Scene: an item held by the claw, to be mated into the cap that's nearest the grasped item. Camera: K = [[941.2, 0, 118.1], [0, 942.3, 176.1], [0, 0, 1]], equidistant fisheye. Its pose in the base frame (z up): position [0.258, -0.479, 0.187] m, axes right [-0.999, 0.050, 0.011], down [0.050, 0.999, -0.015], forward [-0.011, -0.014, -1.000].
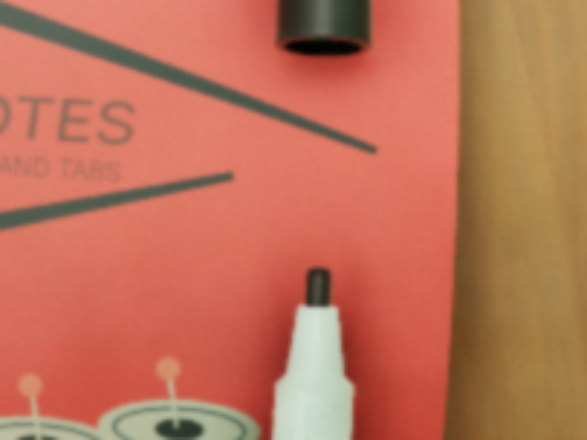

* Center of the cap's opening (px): (323, 47)
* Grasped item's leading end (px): (319, 267)
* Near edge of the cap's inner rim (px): (323, 38)
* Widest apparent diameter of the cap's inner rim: 79 px
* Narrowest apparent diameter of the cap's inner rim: 17 px
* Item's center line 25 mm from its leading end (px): (312, 430)
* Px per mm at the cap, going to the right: 6.5
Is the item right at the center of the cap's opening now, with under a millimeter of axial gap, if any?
No
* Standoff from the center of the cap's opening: 33 mm
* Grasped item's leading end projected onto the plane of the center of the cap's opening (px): (326, 50)
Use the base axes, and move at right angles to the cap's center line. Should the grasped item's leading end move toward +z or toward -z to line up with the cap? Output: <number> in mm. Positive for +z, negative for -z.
2
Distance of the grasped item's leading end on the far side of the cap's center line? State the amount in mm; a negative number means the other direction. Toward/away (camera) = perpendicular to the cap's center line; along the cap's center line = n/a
2
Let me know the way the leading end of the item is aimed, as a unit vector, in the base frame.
[-0.09, -0.99, -0.07]
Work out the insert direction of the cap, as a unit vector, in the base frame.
[-0.10, -0.99, -0.06]
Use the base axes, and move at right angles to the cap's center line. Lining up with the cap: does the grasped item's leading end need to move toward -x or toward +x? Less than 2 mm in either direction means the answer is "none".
none
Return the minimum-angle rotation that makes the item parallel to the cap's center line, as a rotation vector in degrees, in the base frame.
[-1, 0, -1]
